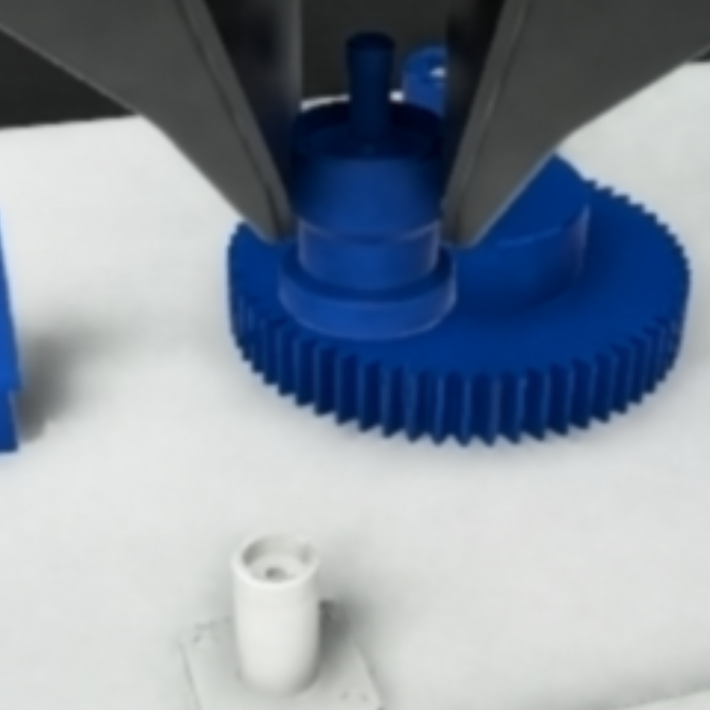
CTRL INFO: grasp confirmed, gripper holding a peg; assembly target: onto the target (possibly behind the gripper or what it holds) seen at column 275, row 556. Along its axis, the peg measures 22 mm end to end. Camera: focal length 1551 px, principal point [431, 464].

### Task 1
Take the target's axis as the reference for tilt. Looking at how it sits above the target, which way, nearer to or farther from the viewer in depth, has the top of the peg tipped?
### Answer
Away from the viewer

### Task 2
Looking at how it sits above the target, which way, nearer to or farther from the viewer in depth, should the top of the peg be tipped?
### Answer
Toward the viewer

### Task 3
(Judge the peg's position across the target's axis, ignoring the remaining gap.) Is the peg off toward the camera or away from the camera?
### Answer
toward the camera

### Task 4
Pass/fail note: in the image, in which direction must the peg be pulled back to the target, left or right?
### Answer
Left
